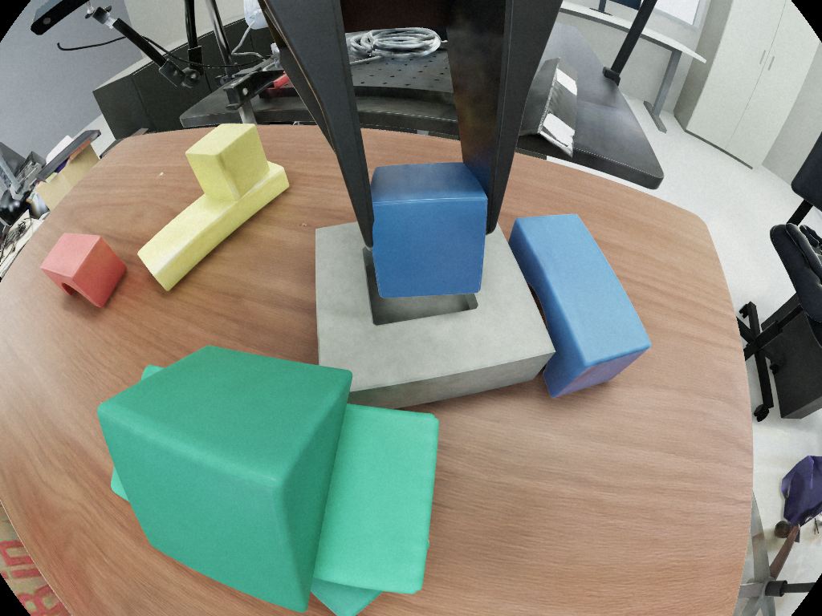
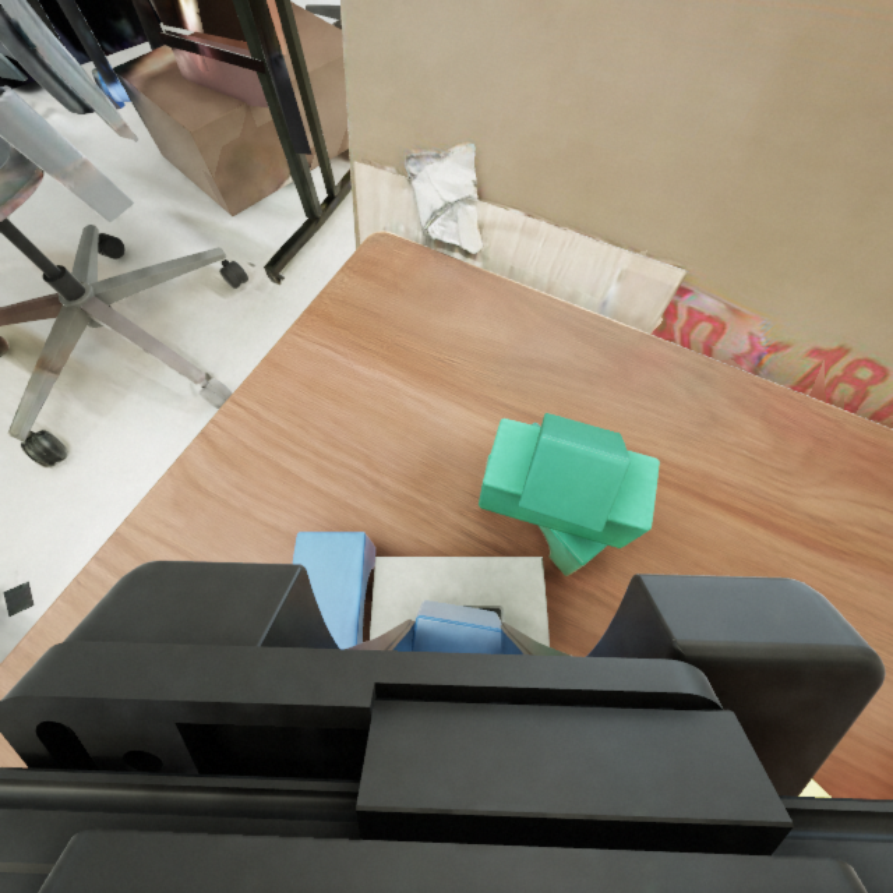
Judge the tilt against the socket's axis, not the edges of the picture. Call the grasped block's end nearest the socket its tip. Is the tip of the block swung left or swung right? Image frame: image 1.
It's swung right.

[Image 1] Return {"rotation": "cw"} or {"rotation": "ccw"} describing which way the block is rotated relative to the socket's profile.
{"rotation": "cw"}

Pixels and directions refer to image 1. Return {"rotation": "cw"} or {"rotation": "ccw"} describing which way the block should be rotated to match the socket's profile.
{"rotation": "ccw"}

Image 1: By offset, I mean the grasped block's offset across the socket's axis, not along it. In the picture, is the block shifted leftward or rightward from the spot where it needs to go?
It's shifted rightward.

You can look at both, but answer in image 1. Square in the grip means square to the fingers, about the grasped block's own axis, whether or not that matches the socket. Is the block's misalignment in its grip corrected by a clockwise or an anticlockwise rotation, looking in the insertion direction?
Anticlockwise

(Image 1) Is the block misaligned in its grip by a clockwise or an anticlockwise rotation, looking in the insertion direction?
Clockwise

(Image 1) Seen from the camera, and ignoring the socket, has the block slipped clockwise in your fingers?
Yes

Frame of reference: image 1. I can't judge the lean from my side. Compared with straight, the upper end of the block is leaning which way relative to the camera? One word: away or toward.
away

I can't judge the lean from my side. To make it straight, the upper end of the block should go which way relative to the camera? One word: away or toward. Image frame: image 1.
toward

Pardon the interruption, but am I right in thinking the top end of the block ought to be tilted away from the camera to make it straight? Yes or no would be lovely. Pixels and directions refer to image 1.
No

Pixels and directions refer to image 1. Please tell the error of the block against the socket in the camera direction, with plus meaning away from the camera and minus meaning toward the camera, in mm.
-1.3 mm

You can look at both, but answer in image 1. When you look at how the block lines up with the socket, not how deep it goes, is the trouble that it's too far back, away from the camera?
No
